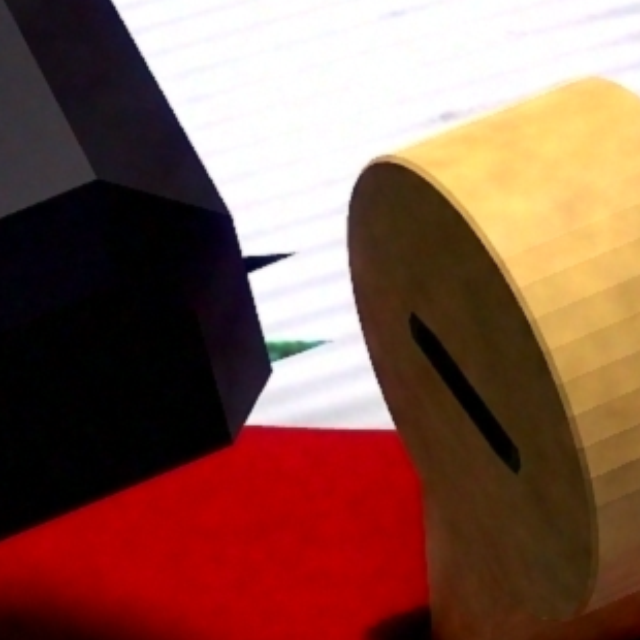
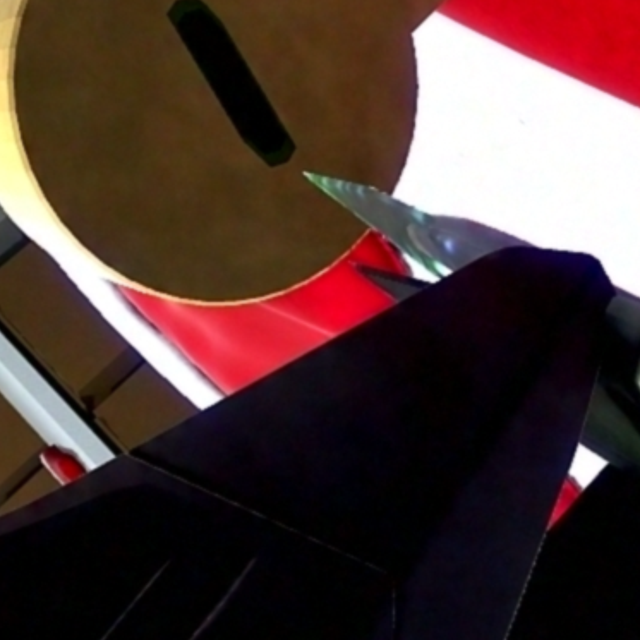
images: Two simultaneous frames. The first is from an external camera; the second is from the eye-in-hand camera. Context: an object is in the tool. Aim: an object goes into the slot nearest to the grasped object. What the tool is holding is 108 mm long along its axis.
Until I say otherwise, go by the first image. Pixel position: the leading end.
(319, 295)
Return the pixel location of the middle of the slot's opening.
(463, 391)
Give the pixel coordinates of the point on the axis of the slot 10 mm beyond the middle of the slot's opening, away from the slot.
(386, 424)
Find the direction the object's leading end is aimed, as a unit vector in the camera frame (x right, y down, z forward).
[0.94, -0.19, 0.29]
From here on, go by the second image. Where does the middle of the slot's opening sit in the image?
(233, 82)
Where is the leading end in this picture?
(325, 216)
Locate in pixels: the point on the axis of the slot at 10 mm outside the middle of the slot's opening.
(266, 79)
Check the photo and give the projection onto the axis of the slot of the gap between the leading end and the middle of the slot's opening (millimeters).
8.4 mm
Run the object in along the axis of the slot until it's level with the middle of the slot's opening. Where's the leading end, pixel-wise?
(295, 212)
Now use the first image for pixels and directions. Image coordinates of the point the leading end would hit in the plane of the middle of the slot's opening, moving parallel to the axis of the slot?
(383, 269)
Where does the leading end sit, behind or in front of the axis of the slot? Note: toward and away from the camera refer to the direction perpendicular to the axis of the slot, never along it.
behind
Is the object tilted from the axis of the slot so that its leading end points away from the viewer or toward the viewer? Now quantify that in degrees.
away, 2°
